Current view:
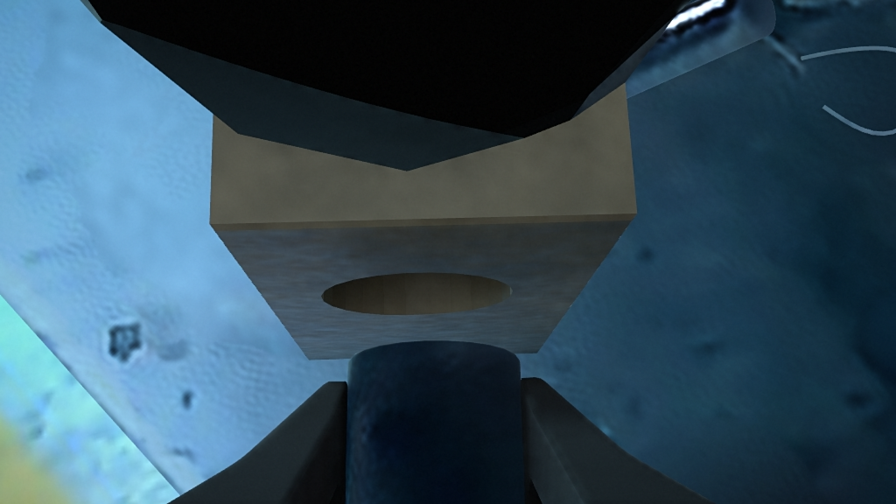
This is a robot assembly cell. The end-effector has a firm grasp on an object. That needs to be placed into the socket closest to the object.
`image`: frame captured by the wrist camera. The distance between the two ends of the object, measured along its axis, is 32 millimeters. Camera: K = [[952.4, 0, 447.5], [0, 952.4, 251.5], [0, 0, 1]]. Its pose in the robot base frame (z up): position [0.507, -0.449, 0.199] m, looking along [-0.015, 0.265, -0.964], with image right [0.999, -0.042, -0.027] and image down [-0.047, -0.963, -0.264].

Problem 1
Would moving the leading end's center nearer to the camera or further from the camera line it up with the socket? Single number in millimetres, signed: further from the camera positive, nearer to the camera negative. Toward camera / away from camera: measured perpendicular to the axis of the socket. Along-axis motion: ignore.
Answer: 8
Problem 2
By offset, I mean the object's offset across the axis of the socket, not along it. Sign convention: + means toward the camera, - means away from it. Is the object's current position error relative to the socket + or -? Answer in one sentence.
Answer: The error is +.
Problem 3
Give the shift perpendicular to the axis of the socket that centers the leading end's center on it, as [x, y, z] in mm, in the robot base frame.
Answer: [-2.5, 0.0, -7.6]
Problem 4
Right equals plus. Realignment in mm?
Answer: -2 mm
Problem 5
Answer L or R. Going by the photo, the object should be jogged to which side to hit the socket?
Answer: L
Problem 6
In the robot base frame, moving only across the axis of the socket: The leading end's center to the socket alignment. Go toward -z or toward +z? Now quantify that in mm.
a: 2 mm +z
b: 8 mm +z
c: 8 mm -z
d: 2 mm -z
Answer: c
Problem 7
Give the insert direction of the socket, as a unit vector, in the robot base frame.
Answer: [0.01, 1.00, 0.00]
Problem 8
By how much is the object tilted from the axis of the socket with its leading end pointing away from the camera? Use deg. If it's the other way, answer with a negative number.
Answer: 4
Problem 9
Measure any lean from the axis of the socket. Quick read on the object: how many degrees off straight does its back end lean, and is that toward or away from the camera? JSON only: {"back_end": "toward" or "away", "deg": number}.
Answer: {"back_end": "toward", "deg": 4}
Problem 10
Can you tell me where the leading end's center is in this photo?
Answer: [434, 360]
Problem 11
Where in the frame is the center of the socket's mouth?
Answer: [417, 296]
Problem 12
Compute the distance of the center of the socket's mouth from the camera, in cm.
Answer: 14.4 cm
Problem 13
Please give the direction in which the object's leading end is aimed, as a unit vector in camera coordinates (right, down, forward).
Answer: [-0.01, -0.94, 0.33]
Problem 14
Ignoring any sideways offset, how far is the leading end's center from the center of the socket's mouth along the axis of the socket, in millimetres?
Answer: 11 mm
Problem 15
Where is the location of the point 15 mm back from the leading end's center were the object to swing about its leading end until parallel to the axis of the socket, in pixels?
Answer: [437, 469]
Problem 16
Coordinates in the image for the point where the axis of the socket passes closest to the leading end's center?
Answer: [419, 368]
